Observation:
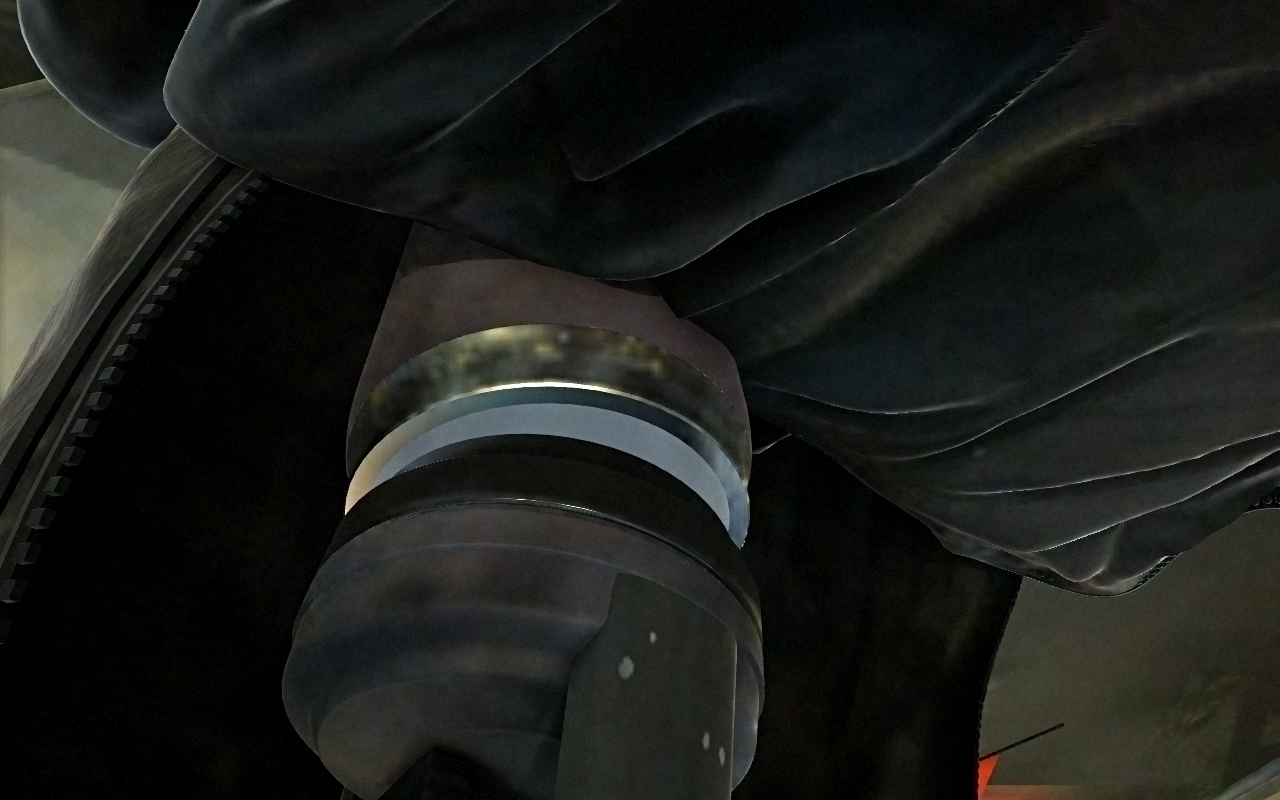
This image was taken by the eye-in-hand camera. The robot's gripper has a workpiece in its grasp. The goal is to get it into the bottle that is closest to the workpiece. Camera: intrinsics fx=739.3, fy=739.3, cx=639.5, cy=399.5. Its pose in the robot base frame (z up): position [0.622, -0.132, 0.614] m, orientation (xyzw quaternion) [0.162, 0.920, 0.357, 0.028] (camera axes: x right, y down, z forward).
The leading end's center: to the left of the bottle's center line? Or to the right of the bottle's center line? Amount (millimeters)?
Right, 0.4 mm

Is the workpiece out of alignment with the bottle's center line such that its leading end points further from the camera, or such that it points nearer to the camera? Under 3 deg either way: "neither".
neither

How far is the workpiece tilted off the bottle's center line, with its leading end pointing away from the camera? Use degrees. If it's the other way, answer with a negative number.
+1

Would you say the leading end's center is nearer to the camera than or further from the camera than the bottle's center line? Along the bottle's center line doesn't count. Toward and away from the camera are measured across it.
Further

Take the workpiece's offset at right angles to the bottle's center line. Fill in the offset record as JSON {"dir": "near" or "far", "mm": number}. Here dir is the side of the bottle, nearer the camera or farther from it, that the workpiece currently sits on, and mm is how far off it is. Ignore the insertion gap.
{"dir": "far", "mm": 0.8}

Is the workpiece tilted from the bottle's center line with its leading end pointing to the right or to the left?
Right

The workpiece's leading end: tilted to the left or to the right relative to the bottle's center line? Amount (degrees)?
Right, 8 deg

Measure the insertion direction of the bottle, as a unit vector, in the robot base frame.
[0.00, 0.00, -1.00]

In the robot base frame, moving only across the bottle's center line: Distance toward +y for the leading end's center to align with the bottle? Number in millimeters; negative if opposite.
-0.9

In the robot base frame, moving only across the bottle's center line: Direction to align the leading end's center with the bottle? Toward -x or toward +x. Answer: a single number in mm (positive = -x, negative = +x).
0.0

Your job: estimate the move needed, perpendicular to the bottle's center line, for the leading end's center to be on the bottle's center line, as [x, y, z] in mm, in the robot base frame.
[0.0, -0.9, 0.0]
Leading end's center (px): [552, 567]
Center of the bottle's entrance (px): [551, 535]
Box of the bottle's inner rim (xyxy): [366, 402, 728, 631]
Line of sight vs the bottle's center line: 52 deg
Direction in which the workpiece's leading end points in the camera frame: [0.07, -0.65, 0.76]
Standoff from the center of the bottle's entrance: 7.0 mm
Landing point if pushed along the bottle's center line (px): [553, 537]
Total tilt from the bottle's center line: 8 deg
